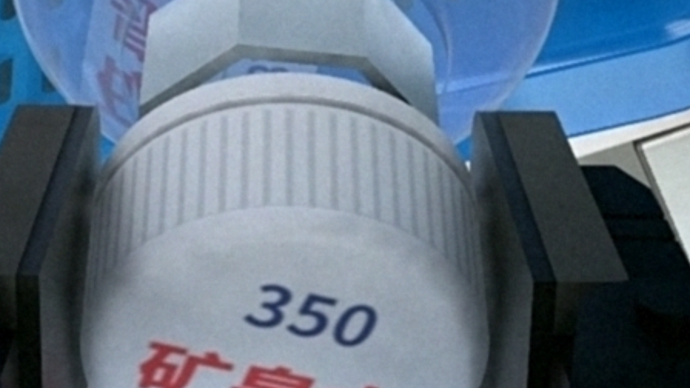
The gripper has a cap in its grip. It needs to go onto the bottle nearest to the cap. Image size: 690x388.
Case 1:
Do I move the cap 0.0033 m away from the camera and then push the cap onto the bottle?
No. That move goes the wrong way. Tilt the cap's back end 4° toward the camera, pivoting on its leading end. Shift the cap 0.0033 m toward the camera. Then slide it straight on.
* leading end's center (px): [284, 215]
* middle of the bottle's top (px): [284, 169]
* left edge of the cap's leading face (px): [92, 215]
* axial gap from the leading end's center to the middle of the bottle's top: 0.0022 m
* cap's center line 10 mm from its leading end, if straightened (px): [284, 297]
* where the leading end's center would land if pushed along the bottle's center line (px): [285, 198]
